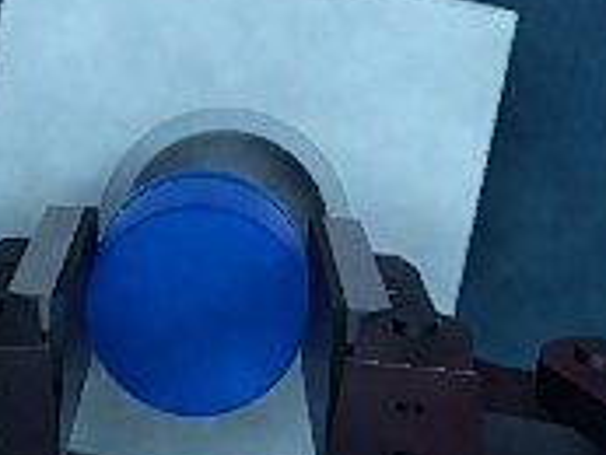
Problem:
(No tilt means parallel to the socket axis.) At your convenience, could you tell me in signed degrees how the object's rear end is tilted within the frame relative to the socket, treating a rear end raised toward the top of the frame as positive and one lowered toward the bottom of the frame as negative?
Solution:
-5°
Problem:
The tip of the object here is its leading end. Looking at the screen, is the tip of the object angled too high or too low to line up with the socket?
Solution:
Too high
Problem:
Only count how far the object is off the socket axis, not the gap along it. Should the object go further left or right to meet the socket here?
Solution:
right
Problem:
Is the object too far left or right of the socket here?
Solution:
left
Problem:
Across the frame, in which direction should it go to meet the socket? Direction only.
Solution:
right
